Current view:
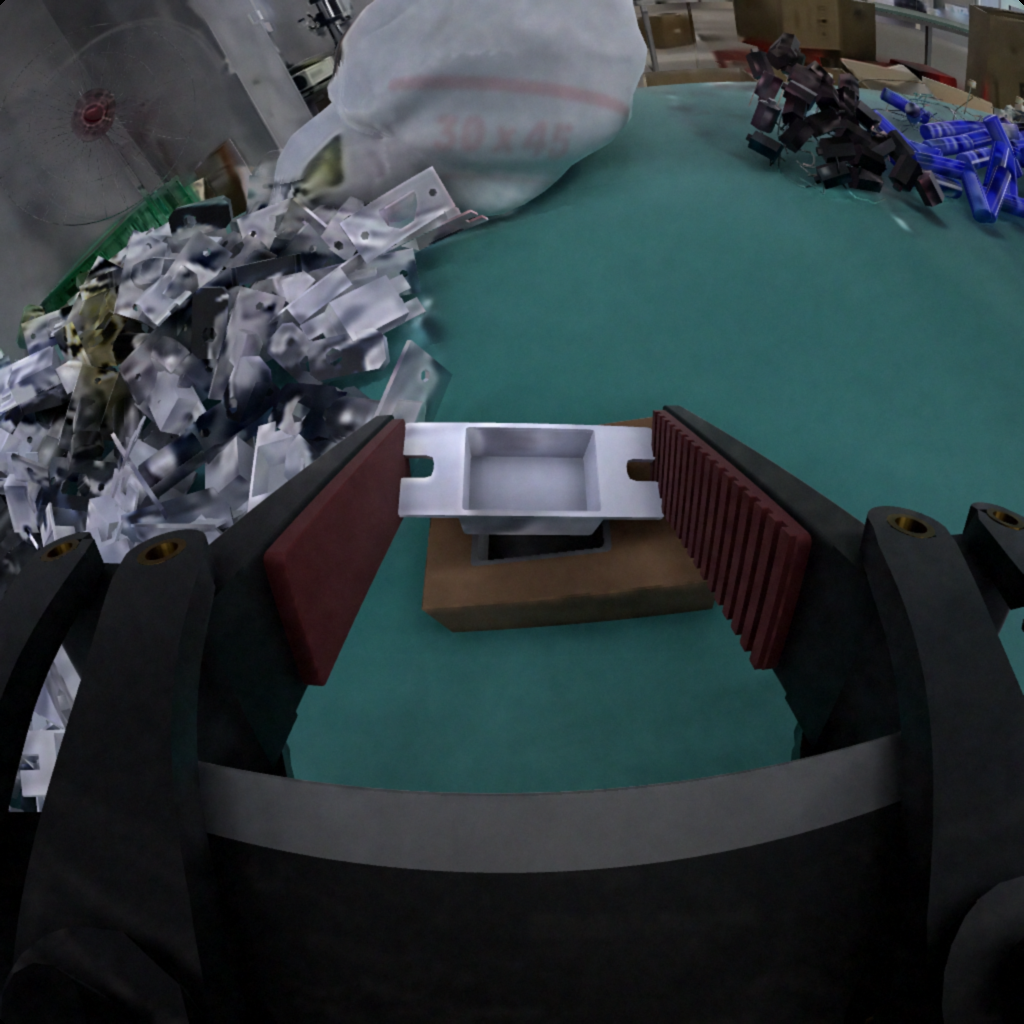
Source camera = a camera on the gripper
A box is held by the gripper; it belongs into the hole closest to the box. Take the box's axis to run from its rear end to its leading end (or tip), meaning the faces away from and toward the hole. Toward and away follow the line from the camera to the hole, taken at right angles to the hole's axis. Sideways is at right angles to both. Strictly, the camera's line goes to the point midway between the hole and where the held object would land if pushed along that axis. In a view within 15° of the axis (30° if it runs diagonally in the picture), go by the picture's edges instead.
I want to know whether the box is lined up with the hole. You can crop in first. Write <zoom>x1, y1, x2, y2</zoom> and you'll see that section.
<zoom>440, 430, 650, 640</zoom>
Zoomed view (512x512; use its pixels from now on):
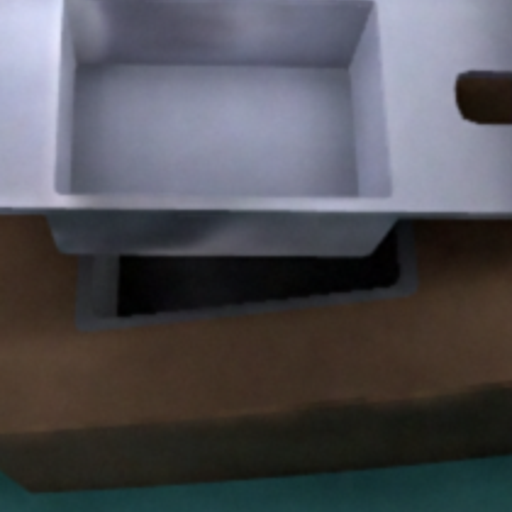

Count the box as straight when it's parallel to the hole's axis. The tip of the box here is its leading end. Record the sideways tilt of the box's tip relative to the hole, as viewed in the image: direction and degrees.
Left, 14.0°

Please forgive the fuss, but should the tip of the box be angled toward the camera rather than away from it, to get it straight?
Yes

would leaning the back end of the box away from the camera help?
yes

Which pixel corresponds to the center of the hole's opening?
(240, 204)

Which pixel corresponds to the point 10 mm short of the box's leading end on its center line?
(220, 113)

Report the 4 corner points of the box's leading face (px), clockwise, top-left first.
(64, 60), (358, 65), (372, 259), (55, 256)

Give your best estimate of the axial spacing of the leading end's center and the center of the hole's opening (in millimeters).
11.1 mm

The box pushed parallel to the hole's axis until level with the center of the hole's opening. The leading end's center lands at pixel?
(238, 207)

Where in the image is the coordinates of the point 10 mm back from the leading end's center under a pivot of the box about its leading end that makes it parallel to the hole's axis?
(188, 104)
